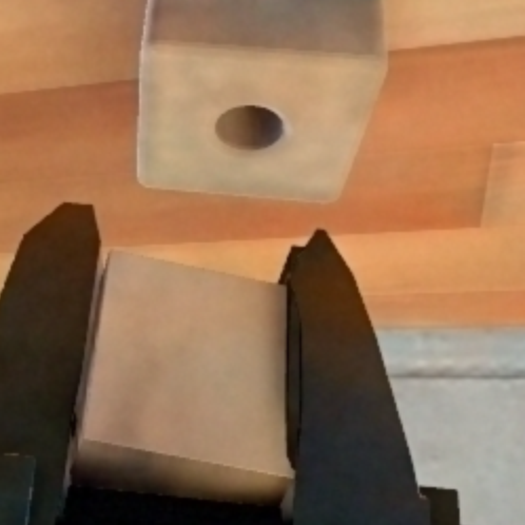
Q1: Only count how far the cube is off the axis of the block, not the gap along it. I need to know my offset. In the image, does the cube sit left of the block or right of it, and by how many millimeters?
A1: Left of it, 7.5 mm

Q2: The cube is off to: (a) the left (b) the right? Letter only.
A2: a

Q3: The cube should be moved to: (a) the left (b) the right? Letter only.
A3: b

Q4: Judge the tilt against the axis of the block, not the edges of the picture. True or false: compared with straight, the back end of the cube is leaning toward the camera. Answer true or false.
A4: true

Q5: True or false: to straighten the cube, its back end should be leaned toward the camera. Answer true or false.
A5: false

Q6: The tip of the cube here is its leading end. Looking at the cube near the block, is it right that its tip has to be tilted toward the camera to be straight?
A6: Yes

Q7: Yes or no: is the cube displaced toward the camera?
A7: No

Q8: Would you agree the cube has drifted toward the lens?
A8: No

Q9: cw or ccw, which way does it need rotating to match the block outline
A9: ccw
